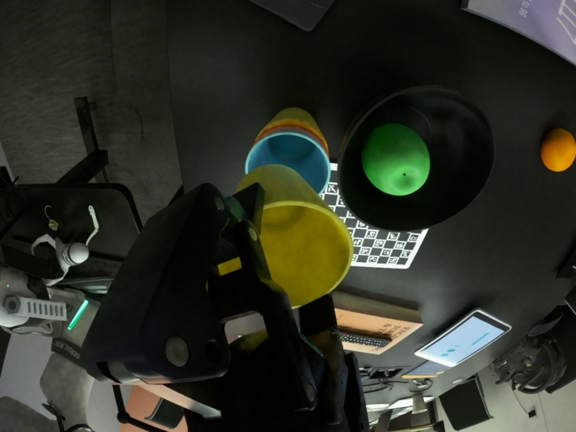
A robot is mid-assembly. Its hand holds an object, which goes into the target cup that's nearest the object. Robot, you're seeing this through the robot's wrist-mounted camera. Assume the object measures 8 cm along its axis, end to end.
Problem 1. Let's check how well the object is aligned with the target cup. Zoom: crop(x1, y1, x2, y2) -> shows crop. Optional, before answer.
crop(130, 120, 360, 350)
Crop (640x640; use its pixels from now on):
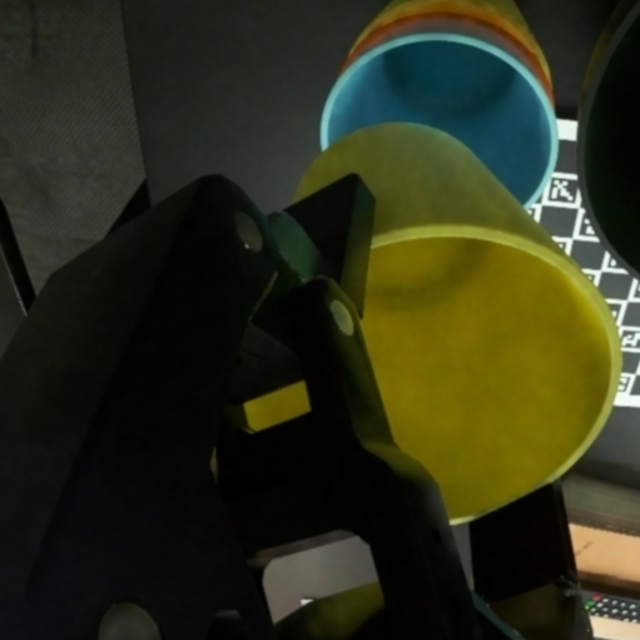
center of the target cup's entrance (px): [438, 145]
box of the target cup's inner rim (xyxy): [327, 40, 551, 235]
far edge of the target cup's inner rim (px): [422, 235]
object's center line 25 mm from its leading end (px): [403, 260]
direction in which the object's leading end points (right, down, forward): [-0.14, -0.51, 0.85]
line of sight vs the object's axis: 27°
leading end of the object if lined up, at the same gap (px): [430, 210]
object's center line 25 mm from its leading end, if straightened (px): [383, 270]
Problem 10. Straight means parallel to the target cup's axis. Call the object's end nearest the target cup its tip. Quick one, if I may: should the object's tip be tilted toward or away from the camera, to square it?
Toward
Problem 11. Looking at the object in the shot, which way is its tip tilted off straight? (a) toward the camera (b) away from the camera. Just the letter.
b
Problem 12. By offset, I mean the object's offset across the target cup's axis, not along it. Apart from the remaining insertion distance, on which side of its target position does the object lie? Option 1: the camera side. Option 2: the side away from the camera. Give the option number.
2
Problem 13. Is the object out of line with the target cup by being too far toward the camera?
No
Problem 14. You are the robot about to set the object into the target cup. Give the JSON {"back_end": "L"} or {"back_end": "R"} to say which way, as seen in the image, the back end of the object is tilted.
{"back_end": "R"}
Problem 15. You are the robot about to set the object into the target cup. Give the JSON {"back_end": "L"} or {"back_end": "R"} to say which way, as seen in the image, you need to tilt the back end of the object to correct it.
{"back_end": "L"}
